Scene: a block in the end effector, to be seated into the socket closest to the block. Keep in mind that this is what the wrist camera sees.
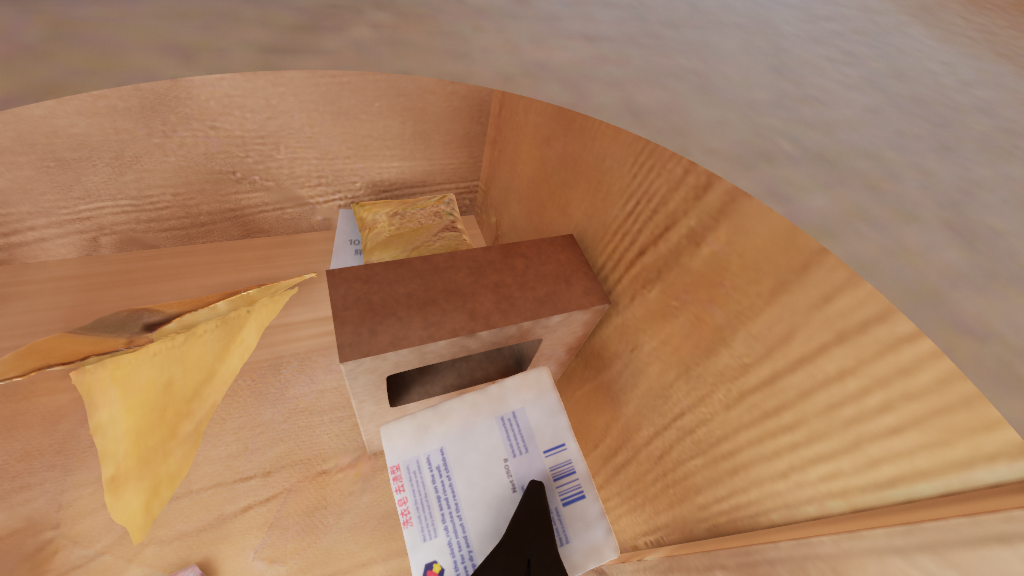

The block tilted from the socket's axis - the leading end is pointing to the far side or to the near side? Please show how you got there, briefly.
If it were straight, the block would be seen about 72° from end-on
It's seen about 80° from end-on
Its rear end leans 80 - 72 = 8° to the far side, so its leading end points to the near side
=> Near side

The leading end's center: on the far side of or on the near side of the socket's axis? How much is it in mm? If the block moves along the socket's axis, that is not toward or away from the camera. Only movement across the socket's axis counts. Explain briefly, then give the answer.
Leading end at (468, 398), socket at (465, 373)
Gap along the axis ≈ 15.7 mm
Pushed straight in, it lands at (458, 366)
Its miss has a component of 9.5 px to the near side
Scale that way ≈ 0.8 px/mm
Offset = 9.5 / 0.8 = 11.9 mm
=> Near side, 11.9 mm

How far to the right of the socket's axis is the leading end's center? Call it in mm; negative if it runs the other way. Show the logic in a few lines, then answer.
Leading end at (468, 398), socket at (465, 373)
Gap along the axis ≈ 15.7 mm
Pushed straight in, it lands at (458, 366)
Its miss has a component of 5.1 px left
Scale that way ≈ 2.16 px/mm
Offset = 5.1 / 2.16 = 2.4 mm
=> -2.4

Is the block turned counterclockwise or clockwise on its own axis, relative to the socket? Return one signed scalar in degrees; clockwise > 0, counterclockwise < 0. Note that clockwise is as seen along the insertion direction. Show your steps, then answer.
Across its leading end, its midline runs from (390, 427) to (541, 370)
Matched to the socket, that would run from (387, 424) to (538, 375)
So it's rolled about 16° counterclockwise
=> -16

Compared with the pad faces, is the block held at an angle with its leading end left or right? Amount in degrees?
Left, 33°

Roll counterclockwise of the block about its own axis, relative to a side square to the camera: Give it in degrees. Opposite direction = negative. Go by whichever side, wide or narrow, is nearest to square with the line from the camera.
4
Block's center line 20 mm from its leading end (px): (482, 443)
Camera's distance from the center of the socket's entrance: 20.6 cm
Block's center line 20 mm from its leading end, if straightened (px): (481, 442)
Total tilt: 8°
